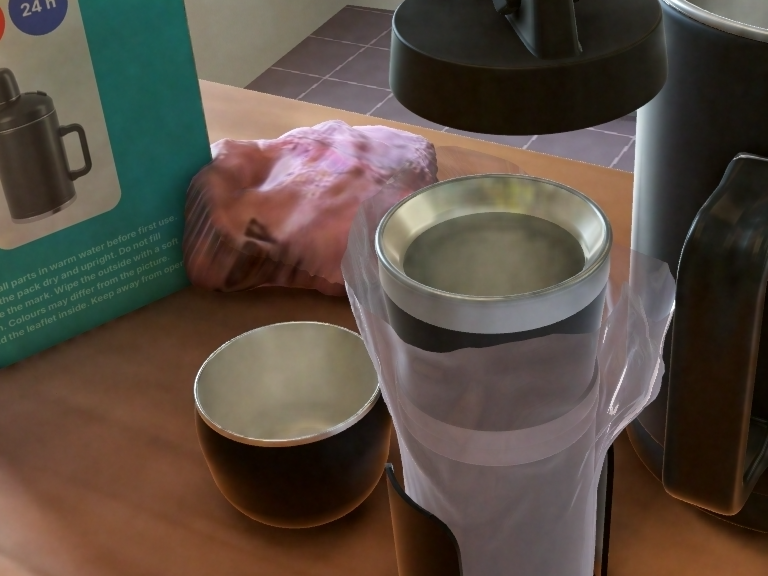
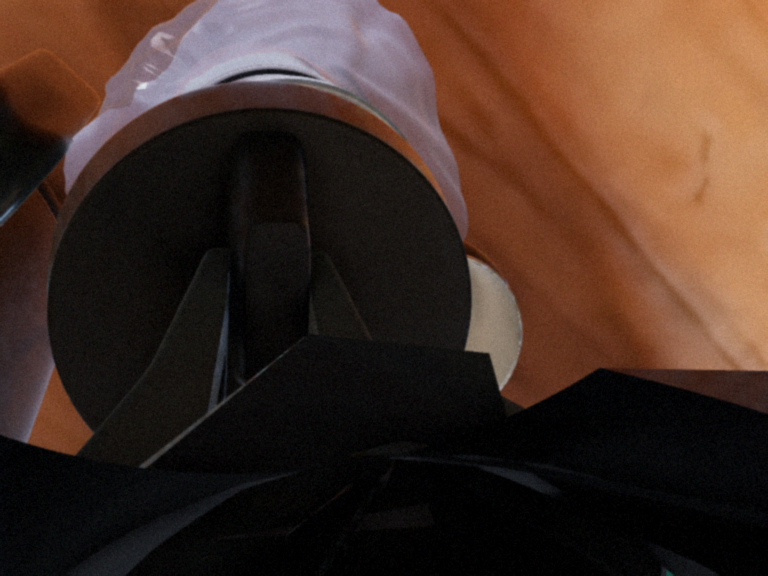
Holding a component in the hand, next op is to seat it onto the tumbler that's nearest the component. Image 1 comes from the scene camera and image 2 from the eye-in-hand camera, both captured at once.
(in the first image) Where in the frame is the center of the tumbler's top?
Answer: [492, 231]

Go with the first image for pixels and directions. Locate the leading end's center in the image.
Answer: [526, 71]

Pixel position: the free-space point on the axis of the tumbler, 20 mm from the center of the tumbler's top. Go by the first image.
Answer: [490, 171]

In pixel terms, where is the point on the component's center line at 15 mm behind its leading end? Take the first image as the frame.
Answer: [525, 19]

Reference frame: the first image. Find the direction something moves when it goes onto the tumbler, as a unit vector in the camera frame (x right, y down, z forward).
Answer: [0.07, 0.82, 0.57]

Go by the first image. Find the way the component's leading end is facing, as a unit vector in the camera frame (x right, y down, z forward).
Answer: [0.08, 0.82, 0.56]

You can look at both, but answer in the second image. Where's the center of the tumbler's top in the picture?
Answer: [290, 227]

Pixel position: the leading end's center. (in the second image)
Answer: [262, 286]

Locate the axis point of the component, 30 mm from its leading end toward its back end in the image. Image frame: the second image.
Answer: [275, 352]

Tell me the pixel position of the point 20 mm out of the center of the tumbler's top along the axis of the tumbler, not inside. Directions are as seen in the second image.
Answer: [298, 252]

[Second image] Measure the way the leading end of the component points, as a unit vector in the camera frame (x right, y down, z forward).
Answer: [-0.19, -0.34, 0.92]

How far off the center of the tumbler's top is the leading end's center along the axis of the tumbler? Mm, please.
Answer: 50.8 mm

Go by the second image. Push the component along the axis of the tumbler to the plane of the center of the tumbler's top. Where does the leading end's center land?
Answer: [248, 215]

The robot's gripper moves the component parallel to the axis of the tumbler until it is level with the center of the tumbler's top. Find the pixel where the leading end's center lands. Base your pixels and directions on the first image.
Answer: [528, 231]

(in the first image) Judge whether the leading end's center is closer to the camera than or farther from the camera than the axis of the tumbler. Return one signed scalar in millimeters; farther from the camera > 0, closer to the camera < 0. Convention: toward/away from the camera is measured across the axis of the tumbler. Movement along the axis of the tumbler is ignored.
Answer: -0.4

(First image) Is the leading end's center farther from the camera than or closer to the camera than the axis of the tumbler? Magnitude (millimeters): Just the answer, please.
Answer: closer, 0.4 mm

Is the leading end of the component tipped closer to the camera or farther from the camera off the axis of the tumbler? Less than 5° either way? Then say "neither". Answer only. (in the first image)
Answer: neither

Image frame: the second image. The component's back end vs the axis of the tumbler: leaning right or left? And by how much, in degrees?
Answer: 0°
